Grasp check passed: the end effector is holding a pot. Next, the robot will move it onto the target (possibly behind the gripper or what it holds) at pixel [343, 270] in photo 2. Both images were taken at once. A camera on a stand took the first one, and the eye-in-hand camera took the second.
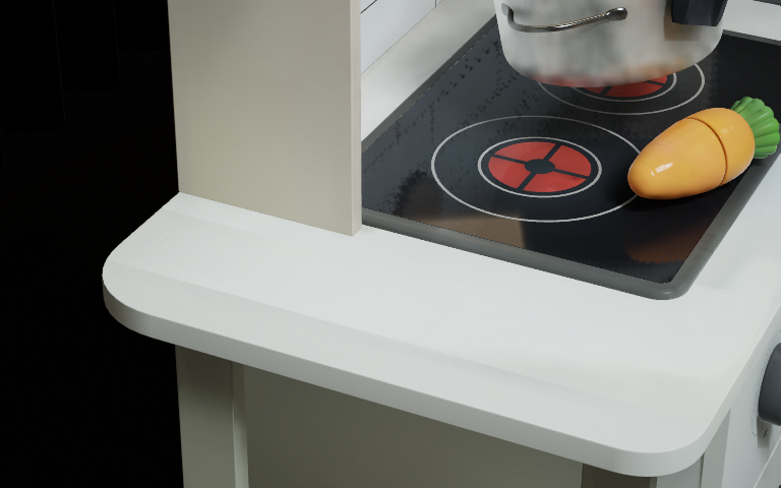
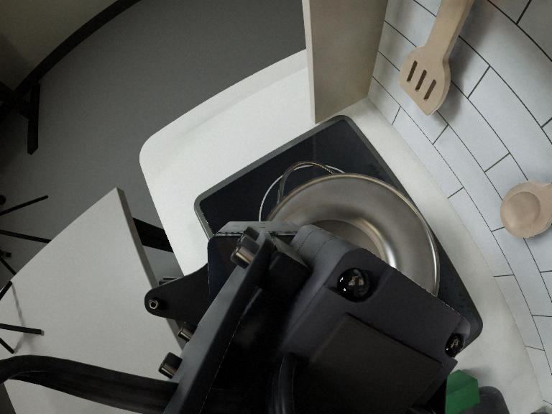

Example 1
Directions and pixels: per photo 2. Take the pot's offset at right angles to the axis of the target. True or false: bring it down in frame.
False
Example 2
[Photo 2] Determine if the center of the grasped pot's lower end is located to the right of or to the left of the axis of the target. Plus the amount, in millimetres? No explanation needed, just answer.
12.0 mm left
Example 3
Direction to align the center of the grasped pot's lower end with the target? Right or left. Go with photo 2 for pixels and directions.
Right
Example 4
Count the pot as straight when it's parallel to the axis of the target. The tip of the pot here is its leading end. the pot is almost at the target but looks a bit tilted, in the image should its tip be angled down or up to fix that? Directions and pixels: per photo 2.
its tip should be angled up.
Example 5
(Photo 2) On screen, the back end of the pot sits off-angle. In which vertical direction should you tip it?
Down
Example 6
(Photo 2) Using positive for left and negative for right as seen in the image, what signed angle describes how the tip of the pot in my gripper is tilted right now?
12°
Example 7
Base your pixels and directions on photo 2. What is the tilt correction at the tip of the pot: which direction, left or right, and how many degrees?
Right, 12°
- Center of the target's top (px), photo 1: [588, 120]
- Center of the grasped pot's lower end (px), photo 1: [614, 57]
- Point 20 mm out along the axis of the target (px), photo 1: [591, 86]
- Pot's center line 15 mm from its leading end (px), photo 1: [611, 28]
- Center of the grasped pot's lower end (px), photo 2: [332, 274]
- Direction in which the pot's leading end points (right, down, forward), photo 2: [-0.08, 0.29, 0.95]
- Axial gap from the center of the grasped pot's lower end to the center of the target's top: 40.3 mm
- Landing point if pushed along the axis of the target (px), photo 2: [330, 275]
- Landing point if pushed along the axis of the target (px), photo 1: [609, 128]
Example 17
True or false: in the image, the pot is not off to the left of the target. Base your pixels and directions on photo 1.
True
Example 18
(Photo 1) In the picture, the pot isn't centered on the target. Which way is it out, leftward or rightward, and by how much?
Rightward, 10.7 mm
